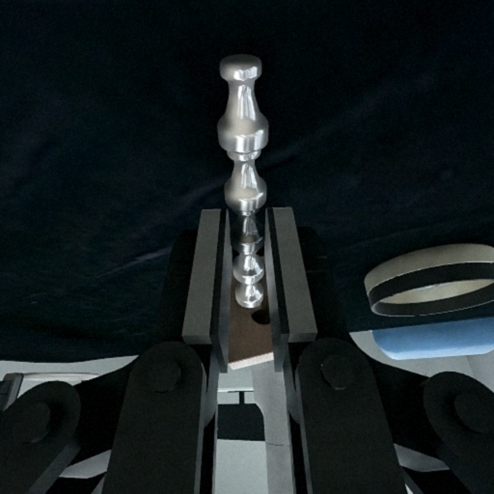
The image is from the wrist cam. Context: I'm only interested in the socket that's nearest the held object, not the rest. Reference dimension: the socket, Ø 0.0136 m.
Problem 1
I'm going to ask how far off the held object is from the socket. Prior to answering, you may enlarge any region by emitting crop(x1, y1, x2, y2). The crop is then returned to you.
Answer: crop(170, 230, 310, 370)
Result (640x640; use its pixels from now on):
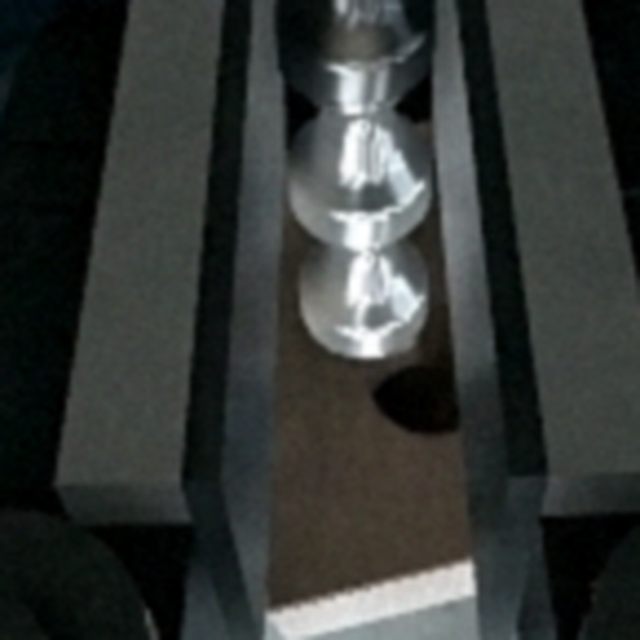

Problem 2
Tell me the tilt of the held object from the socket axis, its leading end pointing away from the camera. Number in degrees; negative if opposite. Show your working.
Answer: If it were straight, the held object would be seen about 18° from end-on
It's seen about 32° from end-on
Its rear end leans 32 - 18 = 14° farther from the camera, so its leading end points closer to the camera
Final answer: -14

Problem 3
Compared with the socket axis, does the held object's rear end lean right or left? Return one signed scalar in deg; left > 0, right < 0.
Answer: 2

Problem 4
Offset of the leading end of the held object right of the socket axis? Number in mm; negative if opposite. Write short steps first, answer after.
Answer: Leading end at (364, 304), socket at (430, 367)
Gap along the axis ≈ 21.4 mm
Pushed straight in, it lands at (365, 369)
Its miss has a component of 64.9 px left
Scale that way ≈ 9.83 px/mm
Offset = 64.9 / 9.83 = 6.6 mm
Final answer: -6.6

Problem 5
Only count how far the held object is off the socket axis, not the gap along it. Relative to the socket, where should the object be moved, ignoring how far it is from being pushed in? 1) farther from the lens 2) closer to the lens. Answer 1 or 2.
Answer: 1

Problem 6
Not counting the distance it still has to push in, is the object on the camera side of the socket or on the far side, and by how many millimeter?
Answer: On the camera side, 0.7 mm.

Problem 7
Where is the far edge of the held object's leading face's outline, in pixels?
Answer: (370, 251)

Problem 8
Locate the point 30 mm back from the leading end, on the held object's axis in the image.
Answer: (355, 73)

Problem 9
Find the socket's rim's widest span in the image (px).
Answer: 135 px

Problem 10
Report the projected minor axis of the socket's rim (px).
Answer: 130 px

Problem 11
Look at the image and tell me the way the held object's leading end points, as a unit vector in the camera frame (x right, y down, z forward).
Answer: [0.03, 0.67, 0.75]
